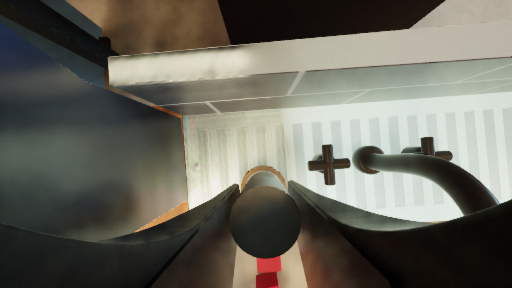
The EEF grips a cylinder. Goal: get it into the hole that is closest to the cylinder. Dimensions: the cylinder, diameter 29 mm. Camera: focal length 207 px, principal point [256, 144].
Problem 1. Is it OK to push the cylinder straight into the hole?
No. Swing the cylinder's rear end 2.9° down in the image, pivoting on its leading end. Move the cylinder 3 mm down in the image. Then guide it straight in.
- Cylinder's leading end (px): [264, 188]
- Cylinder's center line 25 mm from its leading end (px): [264, 194]
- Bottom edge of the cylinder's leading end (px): [264, 206]
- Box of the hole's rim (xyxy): [245, 170, 282, 208]
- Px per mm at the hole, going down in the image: 1.2
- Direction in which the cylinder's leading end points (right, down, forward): [0.03, 0.07, 1.00]
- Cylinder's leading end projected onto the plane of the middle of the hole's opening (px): [263, 186]
